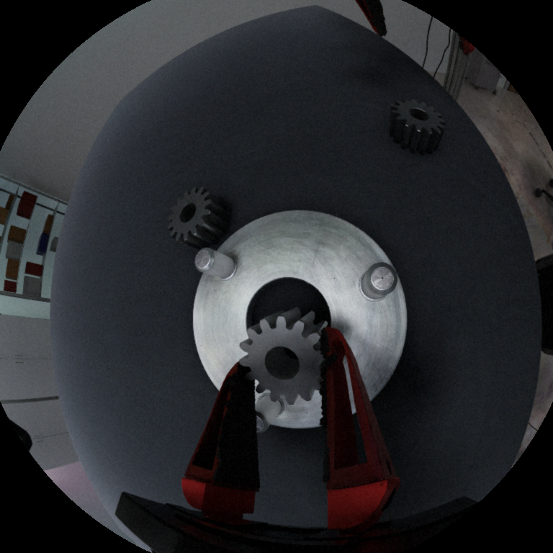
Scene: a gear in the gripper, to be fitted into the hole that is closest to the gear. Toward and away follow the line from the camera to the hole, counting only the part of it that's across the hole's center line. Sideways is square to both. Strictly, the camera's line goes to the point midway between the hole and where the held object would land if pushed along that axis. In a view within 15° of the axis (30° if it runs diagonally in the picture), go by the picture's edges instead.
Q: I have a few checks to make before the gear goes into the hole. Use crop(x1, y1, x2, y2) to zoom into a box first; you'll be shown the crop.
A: crop(180, 240, 430, 490)
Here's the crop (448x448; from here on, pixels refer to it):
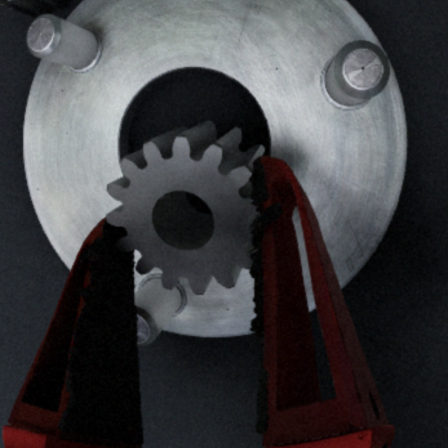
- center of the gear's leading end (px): (209, 190)
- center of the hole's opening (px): (189, 146)
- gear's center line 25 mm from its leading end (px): (182, 221)
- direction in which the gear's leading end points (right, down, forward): [0.35, 0.02, 0.94]
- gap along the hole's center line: 6.1 mm
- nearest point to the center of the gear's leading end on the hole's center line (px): (184, 147)
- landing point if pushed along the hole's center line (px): (214, 187)
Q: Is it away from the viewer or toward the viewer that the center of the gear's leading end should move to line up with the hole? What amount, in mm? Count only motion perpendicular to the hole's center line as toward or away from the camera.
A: away, 2.3 mm
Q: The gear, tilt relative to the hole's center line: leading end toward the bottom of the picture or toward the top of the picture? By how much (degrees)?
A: up, 7°
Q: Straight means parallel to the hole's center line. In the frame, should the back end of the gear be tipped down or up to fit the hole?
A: up
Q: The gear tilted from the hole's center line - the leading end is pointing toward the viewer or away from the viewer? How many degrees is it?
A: toward, 5°
